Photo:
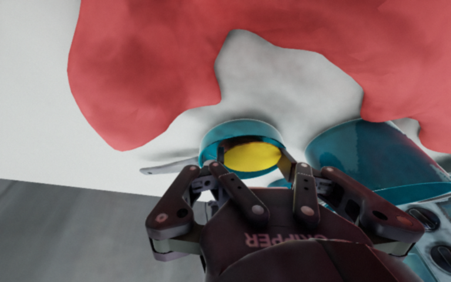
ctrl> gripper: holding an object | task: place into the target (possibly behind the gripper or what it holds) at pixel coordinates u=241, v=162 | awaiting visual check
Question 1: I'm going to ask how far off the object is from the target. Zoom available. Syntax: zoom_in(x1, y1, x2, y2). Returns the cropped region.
zoom_in(180, 50, 370, 240)
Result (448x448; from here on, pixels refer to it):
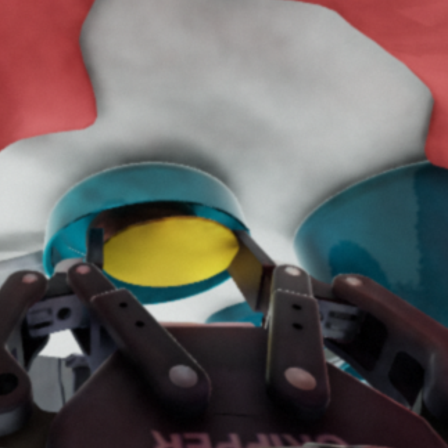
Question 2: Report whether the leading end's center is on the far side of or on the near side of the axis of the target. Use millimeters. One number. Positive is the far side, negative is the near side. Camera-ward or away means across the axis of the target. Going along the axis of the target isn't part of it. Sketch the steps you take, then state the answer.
Leading end at [166, 254], target at [145, 264]
Gap along the axis ≈ 7.9 mm
Pushed straight in, it lands at [164, 240]
Its miss has a component of 21.3 px to the near side
Scale that way ≈ 0.95 px/mm
Offset = 21.3 / 0.95 = 22.4 mm
=> -22.4
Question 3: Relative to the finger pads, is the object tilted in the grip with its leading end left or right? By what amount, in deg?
Unclear from this view: somewhere between 14° left and 45° right. A closer look or another angle would help.
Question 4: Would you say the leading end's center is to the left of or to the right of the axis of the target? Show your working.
Leading end at [166, 254], target at [145, 264]
Gap along the axis ≈ 7.9 mm
Pushed straight in, it lands at [164, 240]
Its miss has a component of 22.0 px right
Scale that way ≈ 1.92 px/mm
Offset = 22.0 / 1.92 = 11.5 mm
=> right
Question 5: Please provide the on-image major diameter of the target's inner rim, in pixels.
205 px
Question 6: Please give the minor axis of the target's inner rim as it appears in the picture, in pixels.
99 px
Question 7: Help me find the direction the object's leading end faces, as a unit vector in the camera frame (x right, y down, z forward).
[0.00, -0.81, 0.58]
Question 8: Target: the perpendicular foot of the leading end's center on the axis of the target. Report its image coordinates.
[147, 277]
